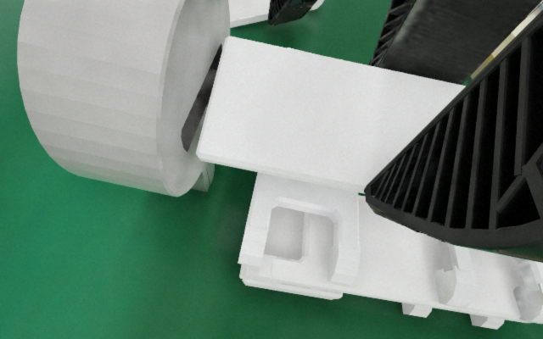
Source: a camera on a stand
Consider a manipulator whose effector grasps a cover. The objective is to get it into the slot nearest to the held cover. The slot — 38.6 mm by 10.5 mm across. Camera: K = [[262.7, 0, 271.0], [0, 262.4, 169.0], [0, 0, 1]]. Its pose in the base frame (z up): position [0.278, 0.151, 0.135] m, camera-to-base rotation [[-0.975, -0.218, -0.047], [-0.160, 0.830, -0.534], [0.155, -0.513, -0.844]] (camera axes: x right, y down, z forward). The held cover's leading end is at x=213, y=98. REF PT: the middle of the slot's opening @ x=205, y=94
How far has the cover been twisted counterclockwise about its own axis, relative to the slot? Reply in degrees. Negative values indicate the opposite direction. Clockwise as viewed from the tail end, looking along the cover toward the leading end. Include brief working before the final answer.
Across its leading end, its midline runs from x=197, y=159 to x=227, y=42
Matched to the slot, that would run from x=192, y=149 to x=228, y=59
So it's rolled about 21° counterclockwise
Answer: +21
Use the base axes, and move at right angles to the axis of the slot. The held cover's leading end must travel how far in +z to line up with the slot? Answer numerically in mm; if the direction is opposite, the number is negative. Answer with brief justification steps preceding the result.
Move down in the image ≈ -0.5 mm, along [0.00, 0.71, -0.70]
Move away from the camera ≈ 0.7 mm, along [0.00, -0.70, -0.71]
z: -0.5 × -0.7 + 0.7 × -0.71 = -0.1 mm
Answer: -0.1
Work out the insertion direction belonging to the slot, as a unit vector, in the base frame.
[1.00, 0.00, 0.00]
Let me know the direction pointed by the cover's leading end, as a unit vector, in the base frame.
[1.00, 0.00, -0.03]
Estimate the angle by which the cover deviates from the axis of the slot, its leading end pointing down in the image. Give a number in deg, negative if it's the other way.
+1
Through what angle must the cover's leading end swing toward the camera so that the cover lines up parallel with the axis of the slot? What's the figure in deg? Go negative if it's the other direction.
+1
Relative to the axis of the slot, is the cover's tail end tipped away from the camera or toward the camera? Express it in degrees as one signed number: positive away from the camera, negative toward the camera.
-1
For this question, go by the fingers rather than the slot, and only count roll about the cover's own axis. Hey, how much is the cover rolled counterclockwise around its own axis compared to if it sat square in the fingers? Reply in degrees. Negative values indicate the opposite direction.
+19
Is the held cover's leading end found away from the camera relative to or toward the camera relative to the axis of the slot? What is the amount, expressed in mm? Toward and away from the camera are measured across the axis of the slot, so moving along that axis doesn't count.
toward, 0.7 mm
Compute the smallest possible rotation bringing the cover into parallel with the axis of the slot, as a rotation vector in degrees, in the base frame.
[0, -2, 0]
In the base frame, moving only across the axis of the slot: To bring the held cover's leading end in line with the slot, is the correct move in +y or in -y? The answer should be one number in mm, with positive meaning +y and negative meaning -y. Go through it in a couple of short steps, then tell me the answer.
Move down in the image ≈ -0.5 mm, along [0.00, 0.71, -0.70]
Move away from the camera ≈ 0.7 mm, along [0.00, -0.70, -0.71]
y: -0.5 × 0.71 + 0.7 × -0.7 = -0.8 mm
Answer: -0.8
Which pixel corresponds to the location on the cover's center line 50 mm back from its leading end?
x=378, y=132
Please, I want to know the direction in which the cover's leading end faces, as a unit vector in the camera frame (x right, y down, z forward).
[-0.98, -0.20, -0.02]
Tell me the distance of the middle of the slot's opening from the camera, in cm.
8.3 cm
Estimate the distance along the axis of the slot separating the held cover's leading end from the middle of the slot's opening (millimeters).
2.7 mm
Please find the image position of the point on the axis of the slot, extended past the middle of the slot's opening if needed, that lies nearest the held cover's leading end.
x=214, y=96
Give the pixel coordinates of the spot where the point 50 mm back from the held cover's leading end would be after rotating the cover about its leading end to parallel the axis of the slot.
x=375, y=136
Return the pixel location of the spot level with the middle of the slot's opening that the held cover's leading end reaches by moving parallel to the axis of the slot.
x=204, y=96
